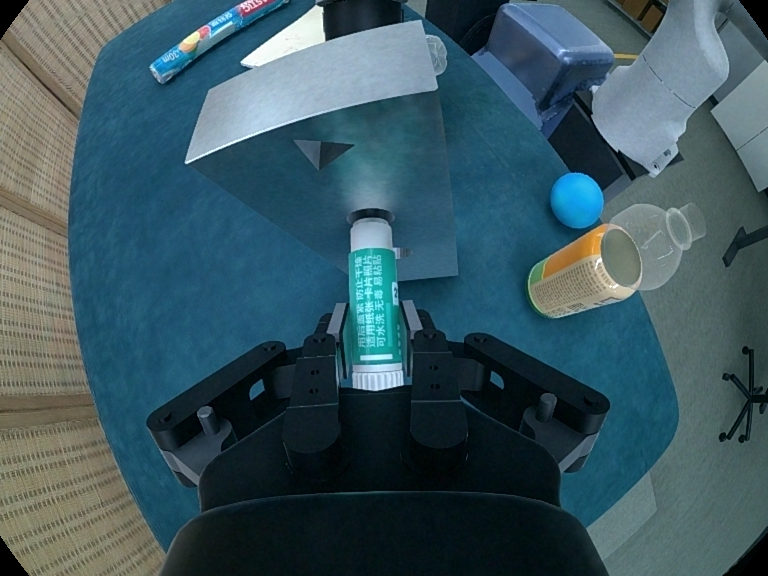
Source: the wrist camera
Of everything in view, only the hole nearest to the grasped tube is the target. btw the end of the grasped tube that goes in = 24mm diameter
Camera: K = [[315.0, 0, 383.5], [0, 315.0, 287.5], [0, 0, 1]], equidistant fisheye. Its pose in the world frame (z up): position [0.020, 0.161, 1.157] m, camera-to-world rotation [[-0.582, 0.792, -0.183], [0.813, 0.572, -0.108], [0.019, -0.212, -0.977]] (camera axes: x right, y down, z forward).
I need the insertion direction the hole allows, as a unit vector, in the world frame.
[-0.79, -0.62, 0.00]
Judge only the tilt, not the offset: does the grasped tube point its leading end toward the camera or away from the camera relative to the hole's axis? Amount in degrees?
Toward, 1°
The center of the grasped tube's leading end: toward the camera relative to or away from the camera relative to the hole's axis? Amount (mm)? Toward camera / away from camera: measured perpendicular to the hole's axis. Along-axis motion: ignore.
Away, 4.0 mm
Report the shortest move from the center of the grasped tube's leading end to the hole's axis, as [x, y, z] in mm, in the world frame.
[0.0, 0.0, 4.0]
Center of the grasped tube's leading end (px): (370, 224)
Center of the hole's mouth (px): (370, 218)
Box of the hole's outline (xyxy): [346, 208, 394, 228]
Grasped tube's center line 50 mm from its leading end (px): (374, 319)
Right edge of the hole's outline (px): (394, 218)
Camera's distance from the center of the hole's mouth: 16.4 cm
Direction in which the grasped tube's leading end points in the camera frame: [-0.05, -0.98, 0.19]
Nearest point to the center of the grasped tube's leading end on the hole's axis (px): (370, 221)
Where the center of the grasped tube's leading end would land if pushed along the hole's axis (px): (370, 222)
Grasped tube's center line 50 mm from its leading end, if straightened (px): (374, 319)
